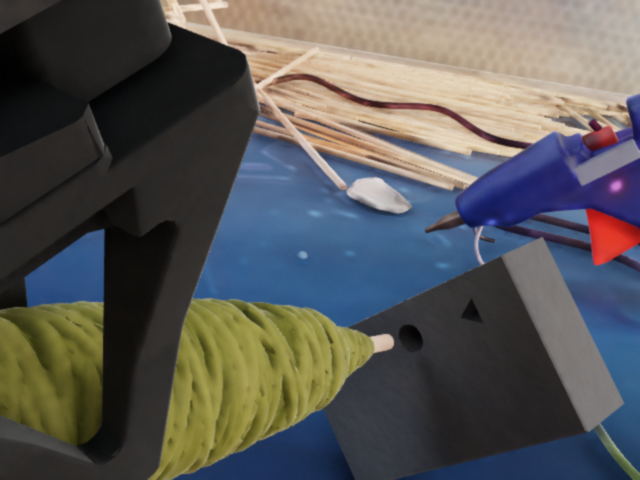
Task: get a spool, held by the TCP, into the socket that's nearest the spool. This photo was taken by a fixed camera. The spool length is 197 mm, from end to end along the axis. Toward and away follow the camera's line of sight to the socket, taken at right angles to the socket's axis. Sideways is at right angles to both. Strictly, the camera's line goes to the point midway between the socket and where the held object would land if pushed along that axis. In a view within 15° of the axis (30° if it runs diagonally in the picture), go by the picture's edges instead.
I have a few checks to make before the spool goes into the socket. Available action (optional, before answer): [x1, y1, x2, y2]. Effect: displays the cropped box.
[320, 270, 480, 430]
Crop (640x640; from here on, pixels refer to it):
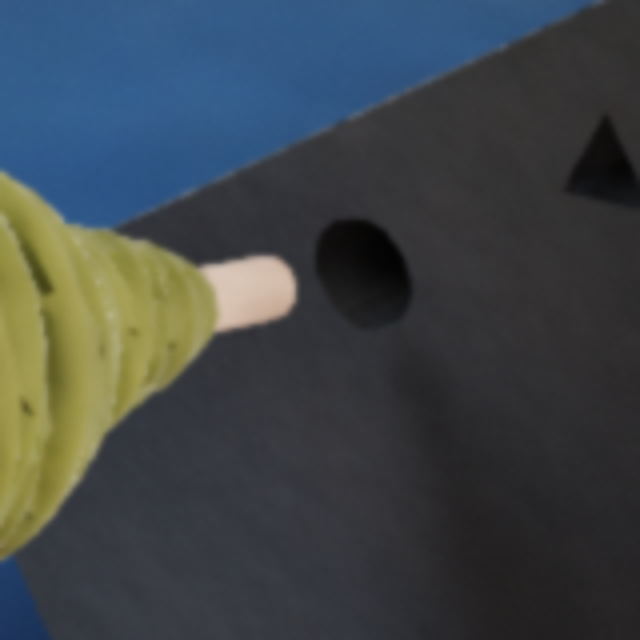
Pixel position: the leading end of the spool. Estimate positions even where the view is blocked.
[273, 286]
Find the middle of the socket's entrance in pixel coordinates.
[362, 273]
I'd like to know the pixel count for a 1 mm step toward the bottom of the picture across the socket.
14.6
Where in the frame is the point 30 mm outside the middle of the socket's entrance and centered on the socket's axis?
[70, 420]
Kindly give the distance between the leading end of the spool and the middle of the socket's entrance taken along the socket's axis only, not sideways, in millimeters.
11
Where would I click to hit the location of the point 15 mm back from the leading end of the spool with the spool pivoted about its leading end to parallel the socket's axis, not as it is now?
[124, 360]
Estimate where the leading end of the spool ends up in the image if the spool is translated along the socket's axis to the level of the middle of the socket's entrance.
[371, 238]
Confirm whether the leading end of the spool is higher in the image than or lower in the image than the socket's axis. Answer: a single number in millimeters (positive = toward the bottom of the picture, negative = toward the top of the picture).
-2
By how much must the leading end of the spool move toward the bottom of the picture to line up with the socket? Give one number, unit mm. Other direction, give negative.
2
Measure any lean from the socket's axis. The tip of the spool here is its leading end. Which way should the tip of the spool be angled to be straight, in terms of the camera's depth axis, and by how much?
Toward the camera, 10°
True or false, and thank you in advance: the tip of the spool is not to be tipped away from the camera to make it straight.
True
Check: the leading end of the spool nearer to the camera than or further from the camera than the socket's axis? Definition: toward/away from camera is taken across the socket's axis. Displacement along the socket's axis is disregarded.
Nearer
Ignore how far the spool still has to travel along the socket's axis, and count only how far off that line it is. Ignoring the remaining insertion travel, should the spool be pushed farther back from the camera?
Yes.
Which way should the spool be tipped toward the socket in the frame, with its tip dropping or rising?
rising
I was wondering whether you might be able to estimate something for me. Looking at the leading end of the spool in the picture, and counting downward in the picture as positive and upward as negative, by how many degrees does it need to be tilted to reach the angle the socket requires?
-9°
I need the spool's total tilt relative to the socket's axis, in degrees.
13
